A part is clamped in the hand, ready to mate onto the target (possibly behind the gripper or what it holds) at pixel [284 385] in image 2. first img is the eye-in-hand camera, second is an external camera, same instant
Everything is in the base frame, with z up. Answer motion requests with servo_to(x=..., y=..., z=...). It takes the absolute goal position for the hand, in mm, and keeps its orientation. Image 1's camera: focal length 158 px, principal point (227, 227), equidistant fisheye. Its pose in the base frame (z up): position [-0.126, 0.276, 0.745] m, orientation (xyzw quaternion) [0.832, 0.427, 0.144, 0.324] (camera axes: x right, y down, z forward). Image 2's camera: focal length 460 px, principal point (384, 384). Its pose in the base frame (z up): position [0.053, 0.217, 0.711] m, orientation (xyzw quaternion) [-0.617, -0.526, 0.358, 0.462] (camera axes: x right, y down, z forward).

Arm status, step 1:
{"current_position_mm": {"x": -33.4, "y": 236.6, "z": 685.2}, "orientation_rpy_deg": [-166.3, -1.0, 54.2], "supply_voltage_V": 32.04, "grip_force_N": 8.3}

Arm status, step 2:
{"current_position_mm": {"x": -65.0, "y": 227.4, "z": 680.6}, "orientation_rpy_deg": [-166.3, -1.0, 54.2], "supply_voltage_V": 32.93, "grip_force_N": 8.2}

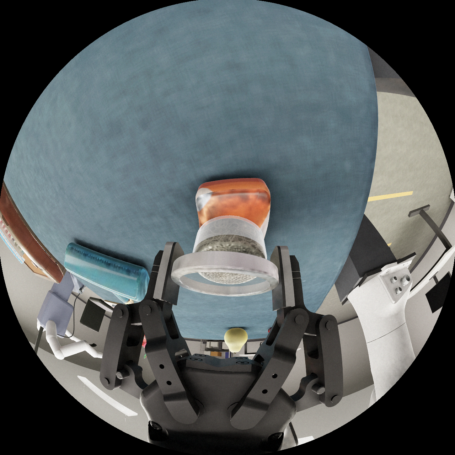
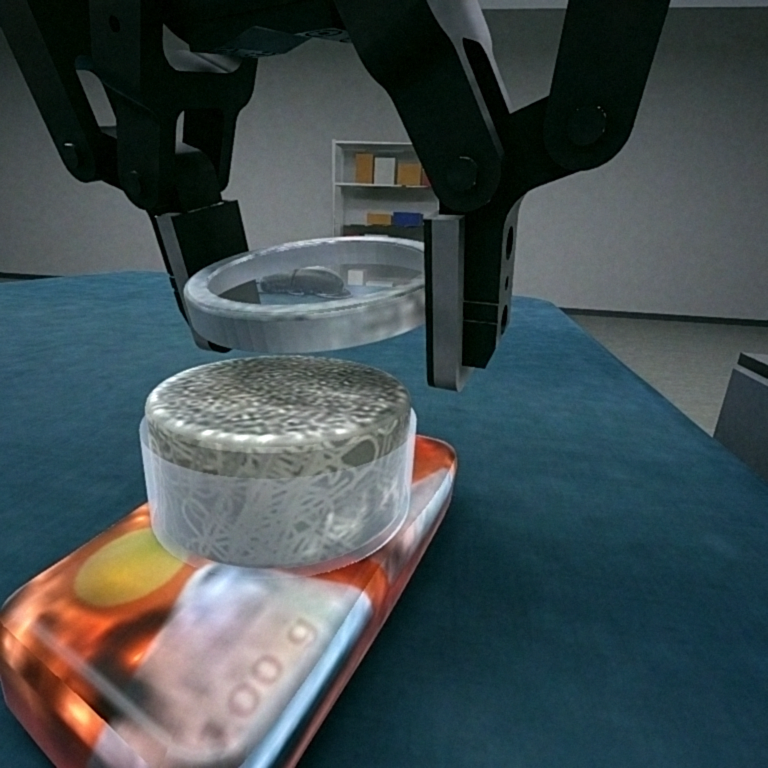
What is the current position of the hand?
{"x": -65.0, "y": 227.4, "z": 680.6}
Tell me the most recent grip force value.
8.2 N
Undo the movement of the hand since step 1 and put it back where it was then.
servo_to(x=-33.4, y=236.6, z=685.2)
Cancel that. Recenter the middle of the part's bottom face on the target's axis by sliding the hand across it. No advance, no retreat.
servo_to(x=-48.6, y=217.6, z=680.6)
